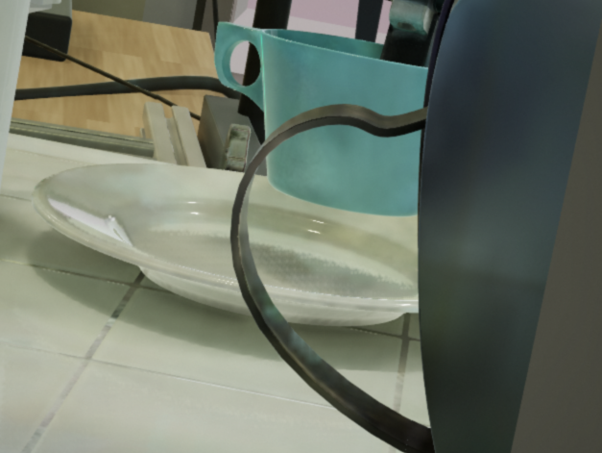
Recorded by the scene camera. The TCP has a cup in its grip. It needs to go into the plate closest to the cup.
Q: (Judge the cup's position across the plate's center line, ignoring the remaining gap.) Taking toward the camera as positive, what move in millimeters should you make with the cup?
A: 12 mm
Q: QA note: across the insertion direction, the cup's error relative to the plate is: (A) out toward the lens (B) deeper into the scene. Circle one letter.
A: B
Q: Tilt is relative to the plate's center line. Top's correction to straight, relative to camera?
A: 3° toward the camera.
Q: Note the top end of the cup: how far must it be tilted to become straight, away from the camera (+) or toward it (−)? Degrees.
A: -3°
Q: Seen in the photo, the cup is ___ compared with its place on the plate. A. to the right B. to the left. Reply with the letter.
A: A
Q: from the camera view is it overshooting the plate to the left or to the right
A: to the right
